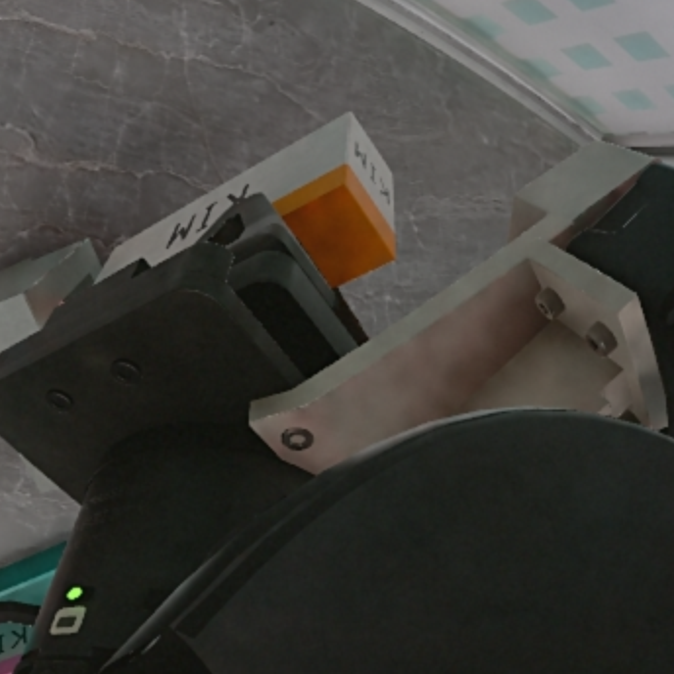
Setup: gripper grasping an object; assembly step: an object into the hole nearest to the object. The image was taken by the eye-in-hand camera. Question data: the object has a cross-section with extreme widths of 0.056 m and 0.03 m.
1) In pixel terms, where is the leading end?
[115, 311]
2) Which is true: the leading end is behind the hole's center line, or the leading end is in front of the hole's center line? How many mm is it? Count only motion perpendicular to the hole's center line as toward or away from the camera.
Can't tell exactly from this view: probably between 1.0 mm behind and 11.0 mm behind. A closer look or another angle would help.
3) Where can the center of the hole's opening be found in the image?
[88, 328]
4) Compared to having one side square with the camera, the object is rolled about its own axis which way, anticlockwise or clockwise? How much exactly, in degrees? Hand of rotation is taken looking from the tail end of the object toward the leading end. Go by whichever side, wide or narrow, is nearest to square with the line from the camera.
anticlockwise, 24°
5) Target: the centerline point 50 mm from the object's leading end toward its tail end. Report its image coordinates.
[208, 263]
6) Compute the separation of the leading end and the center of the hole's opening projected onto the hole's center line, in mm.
11.9 mm
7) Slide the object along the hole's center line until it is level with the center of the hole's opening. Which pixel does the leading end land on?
[90, 320]
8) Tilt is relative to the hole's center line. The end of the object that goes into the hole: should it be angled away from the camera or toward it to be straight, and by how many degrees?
Toward the camera, 21°
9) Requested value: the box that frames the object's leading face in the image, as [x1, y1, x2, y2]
[65, 247, 156, 382]
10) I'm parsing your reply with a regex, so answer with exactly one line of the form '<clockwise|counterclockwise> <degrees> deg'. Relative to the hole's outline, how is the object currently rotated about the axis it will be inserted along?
counterclockwise 15 deg
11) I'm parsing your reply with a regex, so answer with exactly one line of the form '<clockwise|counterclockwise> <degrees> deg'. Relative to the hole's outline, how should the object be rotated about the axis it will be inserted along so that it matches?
clockwise 15 deg
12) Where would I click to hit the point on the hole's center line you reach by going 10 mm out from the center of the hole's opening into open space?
[110, 320]
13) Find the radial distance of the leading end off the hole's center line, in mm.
5.3 mm
